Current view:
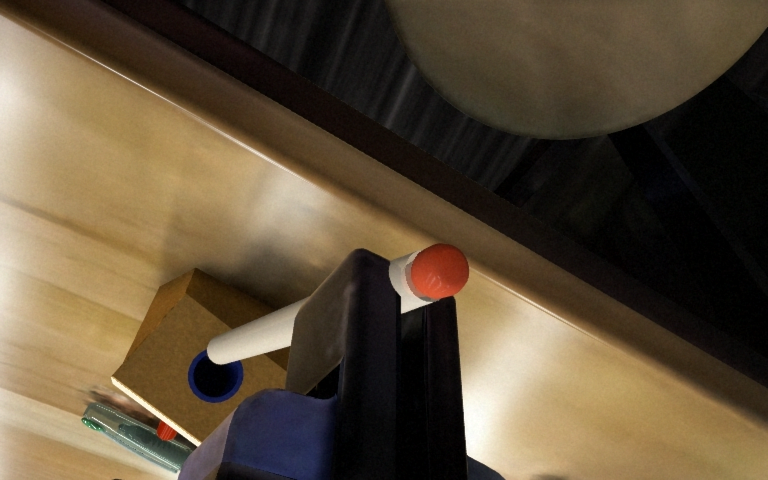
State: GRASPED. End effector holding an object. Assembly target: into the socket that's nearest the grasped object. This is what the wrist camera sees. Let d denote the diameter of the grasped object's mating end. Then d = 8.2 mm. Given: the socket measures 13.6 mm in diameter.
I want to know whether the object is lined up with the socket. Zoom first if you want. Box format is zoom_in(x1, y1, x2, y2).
zoom_in(140, 290, 280, 430)
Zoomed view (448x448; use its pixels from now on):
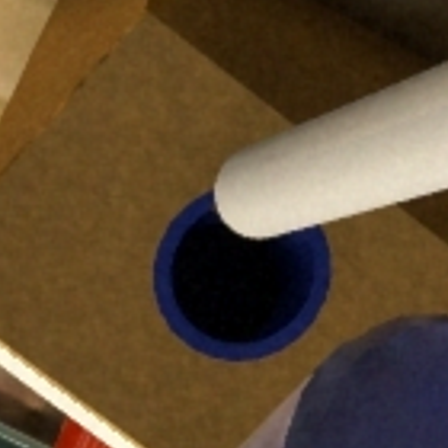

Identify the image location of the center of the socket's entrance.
(243, 271)

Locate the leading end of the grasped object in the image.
(214, 207)

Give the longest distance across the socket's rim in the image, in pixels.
147

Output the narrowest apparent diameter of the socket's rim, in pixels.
139

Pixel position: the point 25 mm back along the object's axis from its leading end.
(291, 180)

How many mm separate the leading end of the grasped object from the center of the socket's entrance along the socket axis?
Can't tell exactly when looking along the axis: about 0 to 21 mm. A look from the side would help.

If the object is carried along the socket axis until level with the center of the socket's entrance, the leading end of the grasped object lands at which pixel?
(210, 211)

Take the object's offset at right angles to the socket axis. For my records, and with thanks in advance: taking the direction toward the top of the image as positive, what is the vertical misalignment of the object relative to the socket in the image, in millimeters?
+5.6 mm

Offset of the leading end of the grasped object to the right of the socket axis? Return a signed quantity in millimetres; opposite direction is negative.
-3.6

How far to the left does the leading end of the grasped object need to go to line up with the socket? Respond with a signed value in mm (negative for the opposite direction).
-3.6

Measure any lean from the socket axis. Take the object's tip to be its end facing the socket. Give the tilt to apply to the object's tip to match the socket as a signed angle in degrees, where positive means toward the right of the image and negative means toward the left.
+8°
